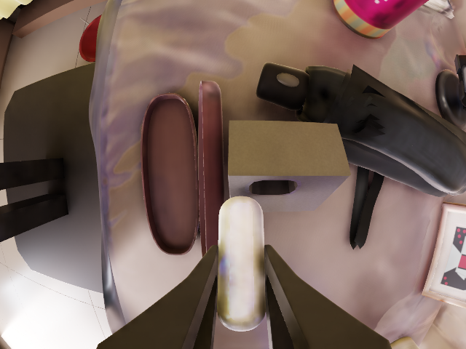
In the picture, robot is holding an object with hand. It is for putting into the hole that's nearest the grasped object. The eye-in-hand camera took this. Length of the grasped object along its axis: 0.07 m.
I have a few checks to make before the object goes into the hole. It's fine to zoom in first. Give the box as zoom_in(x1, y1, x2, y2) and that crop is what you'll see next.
zoom_in(150, 129, 370, 349)
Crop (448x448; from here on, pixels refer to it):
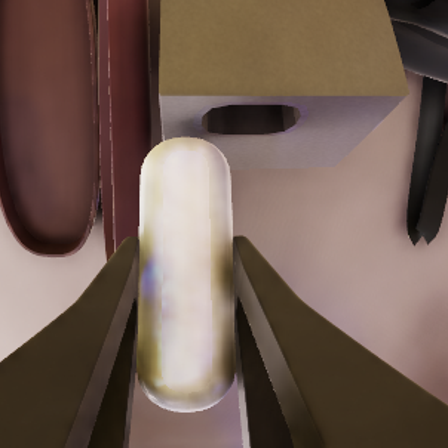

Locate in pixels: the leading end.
x=184, y=141

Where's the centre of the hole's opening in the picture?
x=250, y=120

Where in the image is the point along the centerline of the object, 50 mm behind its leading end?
x=186, y=331

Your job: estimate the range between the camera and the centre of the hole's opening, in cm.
11.6 cm

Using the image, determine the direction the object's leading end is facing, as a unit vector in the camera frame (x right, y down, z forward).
[0.00, -0.88, 0.47]

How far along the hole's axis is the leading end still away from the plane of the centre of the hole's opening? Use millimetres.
3 mm

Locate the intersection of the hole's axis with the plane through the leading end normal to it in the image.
x=251, y=131

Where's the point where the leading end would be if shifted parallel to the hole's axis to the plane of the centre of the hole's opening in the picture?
x=184, y=131

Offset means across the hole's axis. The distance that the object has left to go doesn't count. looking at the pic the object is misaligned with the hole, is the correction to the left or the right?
to the right

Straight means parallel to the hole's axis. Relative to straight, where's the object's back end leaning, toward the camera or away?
It's leaning toward the camera.

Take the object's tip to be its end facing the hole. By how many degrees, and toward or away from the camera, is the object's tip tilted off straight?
2 degrees, away from the camera.

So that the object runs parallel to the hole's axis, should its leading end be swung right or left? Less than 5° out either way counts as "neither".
neither

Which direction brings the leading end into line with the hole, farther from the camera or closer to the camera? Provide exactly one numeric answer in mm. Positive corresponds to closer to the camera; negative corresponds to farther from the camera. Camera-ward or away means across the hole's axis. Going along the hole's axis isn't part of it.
5
